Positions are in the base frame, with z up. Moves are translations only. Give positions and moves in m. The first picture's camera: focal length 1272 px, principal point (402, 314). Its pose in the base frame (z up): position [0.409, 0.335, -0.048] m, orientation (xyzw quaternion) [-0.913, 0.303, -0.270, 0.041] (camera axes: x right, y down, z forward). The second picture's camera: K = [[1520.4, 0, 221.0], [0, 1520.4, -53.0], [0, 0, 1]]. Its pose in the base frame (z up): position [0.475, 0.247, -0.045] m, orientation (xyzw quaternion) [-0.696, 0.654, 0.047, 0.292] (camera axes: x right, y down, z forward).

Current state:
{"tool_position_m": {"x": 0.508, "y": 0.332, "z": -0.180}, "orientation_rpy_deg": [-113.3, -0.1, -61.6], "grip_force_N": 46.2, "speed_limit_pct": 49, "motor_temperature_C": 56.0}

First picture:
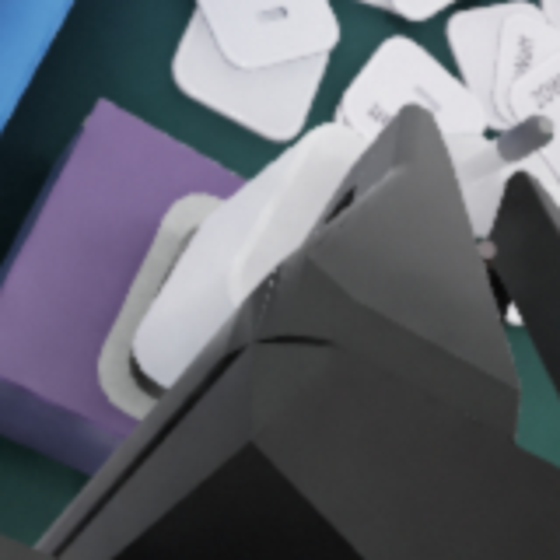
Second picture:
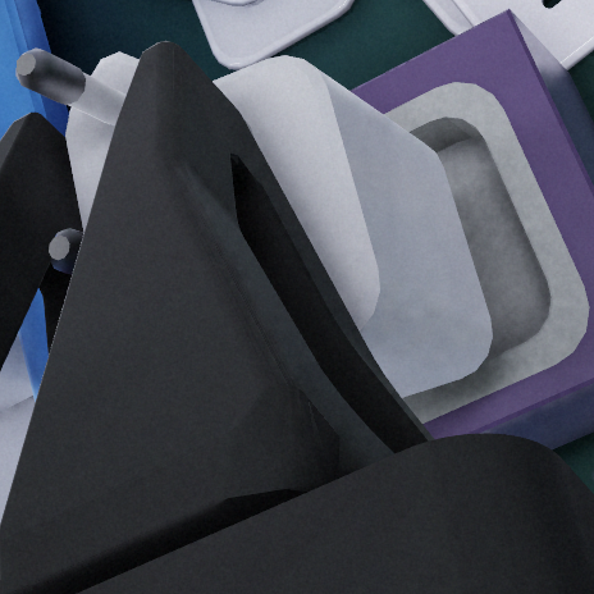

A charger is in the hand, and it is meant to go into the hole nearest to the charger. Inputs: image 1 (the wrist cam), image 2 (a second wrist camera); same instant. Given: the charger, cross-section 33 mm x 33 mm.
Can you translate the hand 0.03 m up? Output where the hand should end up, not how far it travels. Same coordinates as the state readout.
{"x": 0.508, "y": 0.332, "z": -0.150}

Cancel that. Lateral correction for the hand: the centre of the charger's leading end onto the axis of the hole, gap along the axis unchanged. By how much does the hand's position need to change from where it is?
{"x": 0.006, "y": -0.001, "z": 0.000}

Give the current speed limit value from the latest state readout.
49%
